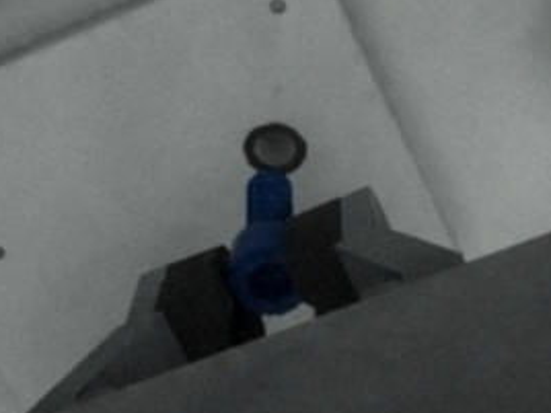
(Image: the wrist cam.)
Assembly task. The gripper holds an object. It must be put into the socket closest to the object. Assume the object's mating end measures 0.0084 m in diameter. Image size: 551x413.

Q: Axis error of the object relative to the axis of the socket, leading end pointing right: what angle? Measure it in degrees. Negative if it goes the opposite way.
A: -3
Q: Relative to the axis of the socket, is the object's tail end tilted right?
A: yes
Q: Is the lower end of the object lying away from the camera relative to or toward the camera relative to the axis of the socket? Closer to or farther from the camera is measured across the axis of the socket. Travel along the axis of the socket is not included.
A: toward
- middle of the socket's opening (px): (274, 150)
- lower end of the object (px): (269, 188)
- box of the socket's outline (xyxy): [253, 131, 296, 168]
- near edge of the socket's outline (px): (276, 131)
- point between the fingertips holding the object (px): (275, 262)
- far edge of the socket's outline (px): (273, 168)
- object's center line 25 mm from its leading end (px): (269, 269)
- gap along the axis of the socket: 22.1 mm
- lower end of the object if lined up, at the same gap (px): (268, 210)
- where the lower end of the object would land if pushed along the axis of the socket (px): (275, 129)
